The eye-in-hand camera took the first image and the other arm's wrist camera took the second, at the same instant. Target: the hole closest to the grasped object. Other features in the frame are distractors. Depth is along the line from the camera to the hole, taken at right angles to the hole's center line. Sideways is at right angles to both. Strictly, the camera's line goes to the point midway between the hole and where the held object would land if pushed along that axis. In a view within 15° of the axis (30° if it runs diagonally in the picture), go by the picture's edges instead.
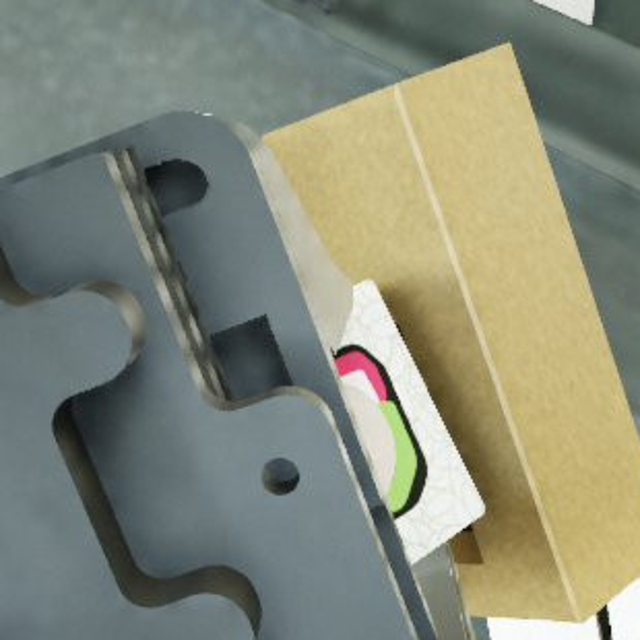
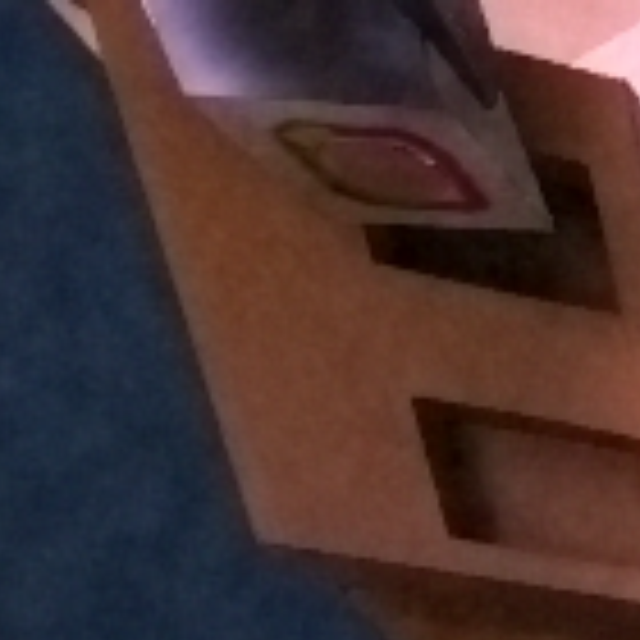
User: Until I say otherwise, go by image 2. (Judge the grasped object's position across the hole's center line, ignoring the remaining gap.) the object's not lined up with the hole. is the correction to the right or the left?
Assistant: to the right
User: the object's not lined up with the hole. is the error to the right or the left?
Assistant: to the left
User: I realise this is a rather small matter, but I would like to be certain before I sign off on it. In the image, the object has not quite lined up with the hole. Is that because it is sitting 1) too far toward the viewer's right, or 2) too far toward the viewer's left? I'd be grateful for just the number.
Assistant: 2
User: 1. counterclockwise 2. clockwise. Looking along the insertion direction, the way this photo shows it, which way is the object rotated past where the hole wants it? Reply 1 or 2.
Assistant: 1
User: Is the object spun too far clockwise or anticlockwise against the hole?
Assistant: anticlockwise
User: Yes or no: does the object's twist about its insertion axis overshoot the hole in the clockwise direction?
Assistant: No
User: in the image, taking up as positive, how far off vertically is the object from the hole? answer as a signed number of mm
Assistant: +6 mm
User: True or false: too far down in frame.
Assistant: False
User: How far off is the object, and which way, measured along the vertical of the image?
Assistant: 6 mm toward the top
